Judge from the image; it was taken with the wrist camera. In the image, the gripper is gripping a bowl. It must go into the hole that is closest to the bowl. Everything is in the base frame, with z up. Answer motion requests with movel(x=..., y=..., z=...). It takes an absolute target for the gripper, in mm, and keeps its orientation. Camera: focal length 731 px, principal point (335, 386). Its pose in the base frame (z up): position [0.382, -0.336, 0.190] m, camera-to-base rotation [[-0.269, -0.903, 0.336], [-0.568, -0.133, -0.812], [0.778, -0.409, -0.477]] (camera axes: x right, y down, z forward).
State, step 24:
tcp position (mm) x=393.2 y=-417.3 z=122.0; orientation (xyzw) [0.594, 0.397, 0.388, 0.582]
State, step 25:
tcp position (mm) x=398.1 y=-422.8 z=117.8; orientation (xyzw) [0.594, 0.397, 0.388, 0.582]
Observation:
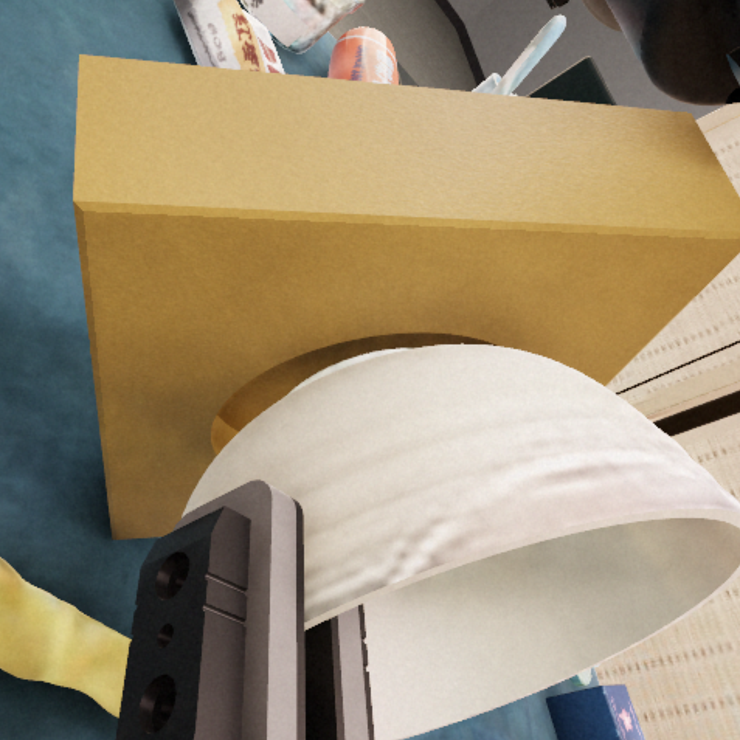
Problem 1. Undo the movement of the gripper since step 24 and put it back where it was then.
movel(x=393.2, y=-417.3, z=122.0)

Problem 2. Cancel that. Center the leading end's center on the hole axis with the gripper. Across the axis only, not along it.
movel(x=394.9, y=-438.2, z=110.0)
